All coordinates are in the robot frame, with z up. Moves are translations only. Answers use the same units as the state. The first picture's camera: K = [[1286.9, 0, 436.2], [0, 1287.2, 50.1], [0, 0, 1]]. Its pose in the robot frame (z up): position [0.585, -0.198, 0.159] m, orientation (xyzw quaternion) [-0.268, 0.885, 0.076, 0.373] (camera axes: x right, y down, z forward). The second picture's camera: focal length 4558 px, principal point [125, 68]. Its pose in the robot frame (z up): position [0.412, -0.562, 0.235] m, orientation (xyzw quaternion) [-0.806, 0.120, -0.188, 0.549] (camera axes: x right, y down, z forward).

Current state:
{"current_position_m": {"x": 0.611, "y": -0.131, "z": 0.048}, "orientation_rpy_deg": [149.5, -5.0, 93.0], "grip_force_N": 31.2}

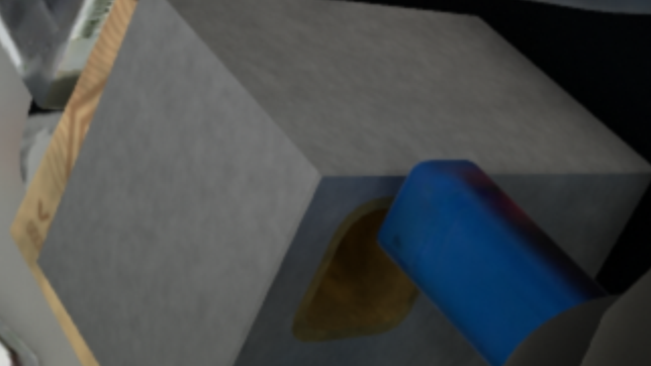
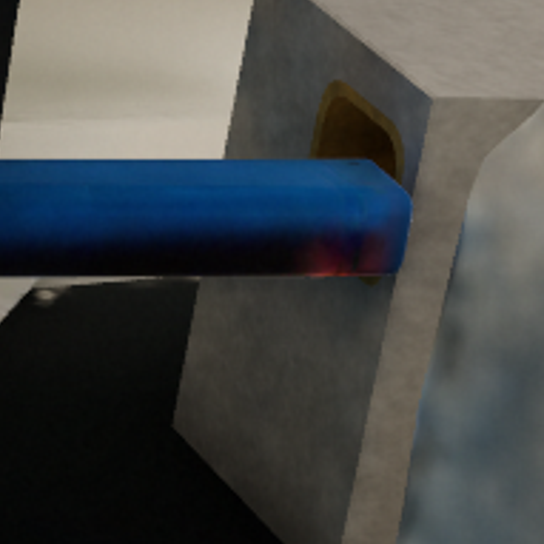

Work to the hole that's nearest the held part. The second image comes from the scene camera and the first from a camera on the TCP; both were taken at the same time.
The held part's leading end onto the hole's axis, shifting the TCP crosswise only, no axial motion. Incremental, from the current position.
{"x": 0.000, "y": 0.012, "z": 0.000}
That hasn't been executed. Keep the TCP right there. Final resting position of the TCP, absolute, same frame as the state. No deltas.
{"x": 0.611, "y": -0.131, "z": 0.048}
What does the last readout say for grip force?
31.2 N
